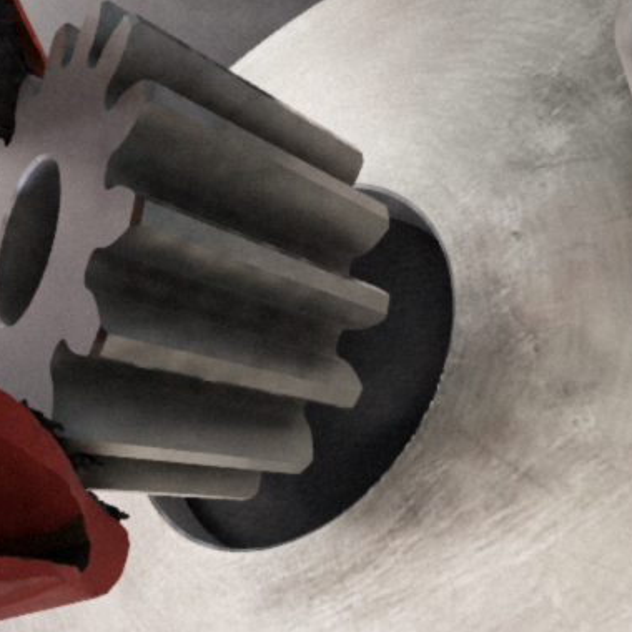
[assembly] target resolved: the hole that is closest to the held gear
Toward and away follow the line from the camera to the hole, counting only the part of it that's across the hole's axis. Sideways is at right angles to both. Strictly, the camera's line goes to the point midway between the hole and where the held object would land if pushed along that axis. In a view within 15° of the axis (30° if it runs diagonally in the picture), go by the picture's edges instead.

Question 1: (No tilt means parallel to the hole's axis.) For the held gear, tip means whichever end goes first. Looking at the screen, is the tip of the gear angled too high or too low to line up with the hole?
Too high
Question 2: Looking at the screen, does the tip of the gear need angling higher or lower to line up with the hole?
Lower
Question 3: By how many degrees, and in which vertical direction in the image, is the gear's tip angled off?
15° up
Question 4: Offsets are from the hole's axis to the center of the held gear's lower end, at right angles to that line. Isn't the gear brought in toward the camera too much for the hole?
Yes
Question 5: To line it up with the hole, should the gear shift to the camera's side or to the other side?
the other side
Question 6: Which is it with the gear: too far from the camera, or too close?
Too close to the camera, 4.6 mm.
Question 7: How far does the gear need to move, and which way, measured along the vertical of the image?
2.6 mm toward the bottom
